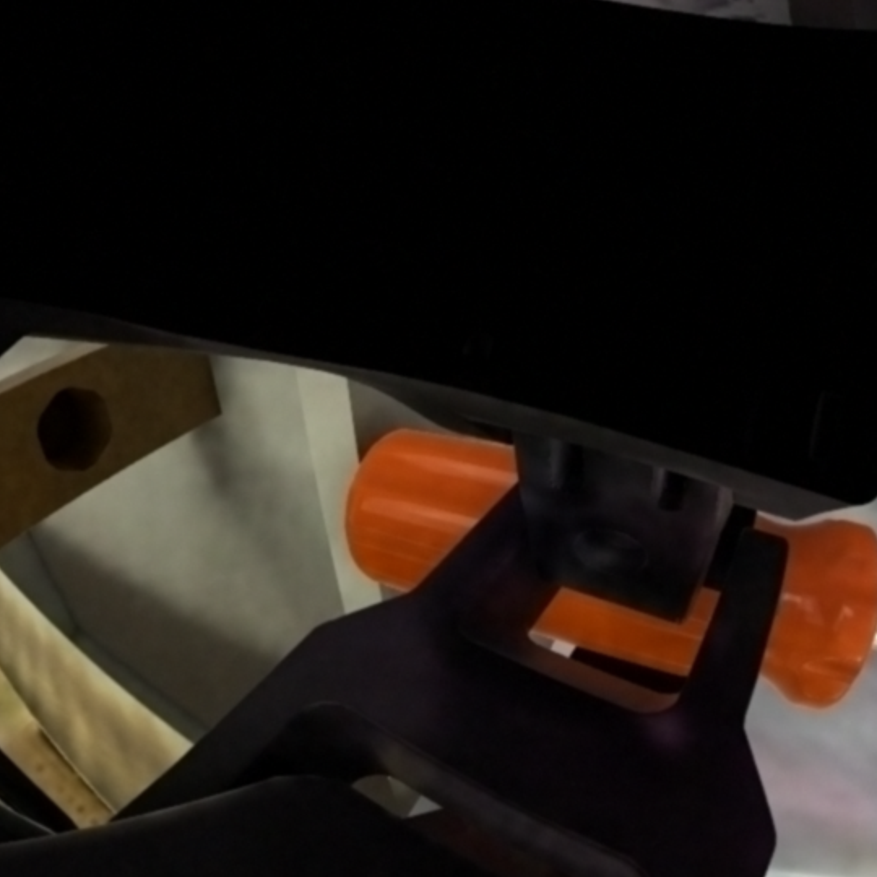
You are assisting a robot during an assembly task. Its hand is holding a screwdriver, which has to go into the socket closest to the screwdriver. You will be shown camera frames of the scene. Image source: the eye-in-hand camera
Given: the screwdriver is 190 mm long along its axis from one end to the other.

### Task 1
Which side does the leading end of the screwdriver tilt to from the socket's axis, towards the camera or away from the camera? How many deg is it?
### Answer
away, 1 degree
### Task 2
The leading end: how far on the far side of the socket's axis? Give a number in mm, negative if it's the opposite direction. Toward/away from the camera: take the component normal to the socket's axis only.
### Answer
-1.6
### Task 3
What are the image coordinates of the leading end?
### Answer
[382, 501]
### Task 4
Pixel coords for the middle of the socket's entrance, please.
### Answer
[75, 429]
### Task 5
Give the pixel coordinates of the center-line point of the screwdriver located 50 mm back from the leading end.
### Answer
[646, 568]
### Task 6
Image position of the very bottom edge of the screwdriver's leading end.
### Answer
[366, 568]
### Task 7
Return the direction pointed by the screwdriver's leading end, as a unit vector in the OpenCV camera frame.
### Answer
[-0.87, -0.22, 0.45]
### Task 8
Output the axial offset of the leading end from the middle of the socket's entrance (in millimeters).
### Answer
144.0 mm
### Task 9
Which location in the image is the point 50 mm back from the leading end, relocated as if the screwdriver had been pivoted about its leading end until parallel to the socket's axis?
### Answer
[648, 562]
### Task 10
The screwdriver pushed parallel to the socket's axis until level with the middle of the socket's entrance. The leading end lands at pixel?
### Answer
[72, 428]
